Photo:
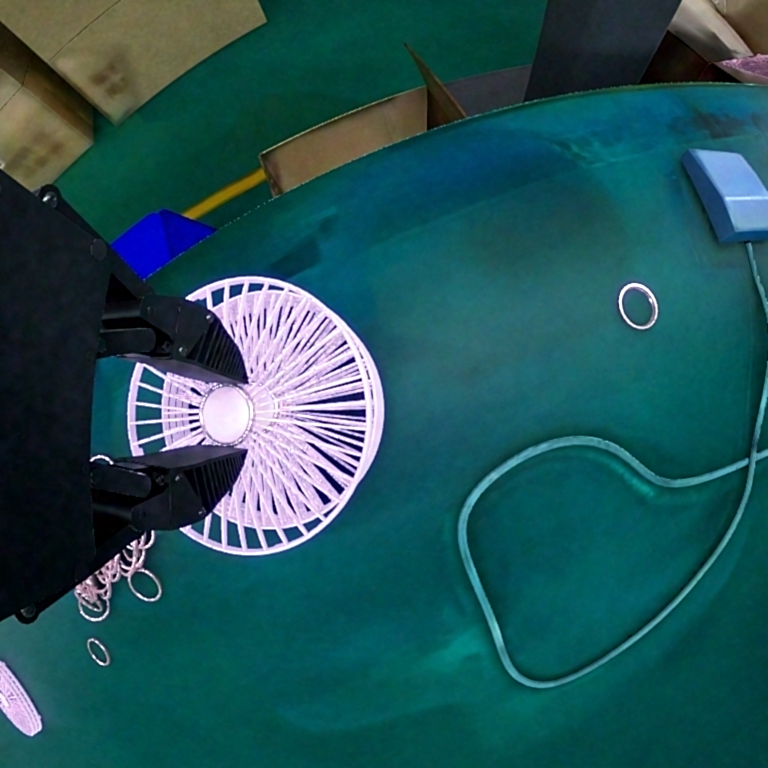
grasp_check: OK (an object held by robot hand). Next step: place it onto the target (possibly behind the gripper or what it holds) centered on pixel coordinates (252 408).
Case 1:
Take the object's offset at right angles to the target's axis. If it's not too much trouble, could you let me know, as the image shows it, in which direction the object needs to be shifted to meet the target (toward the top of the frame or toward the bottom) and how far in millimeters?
Toward the top of the frame, 4 mm
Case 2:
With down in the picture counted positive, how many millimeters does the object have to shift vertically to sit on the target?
-4 mm
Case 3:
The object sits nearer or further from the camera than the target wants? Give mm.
Nearer, 2 mm.
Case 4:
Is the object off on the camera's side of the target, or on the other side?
the camera's side
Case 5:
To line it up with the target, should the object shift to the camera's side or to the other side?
the other side
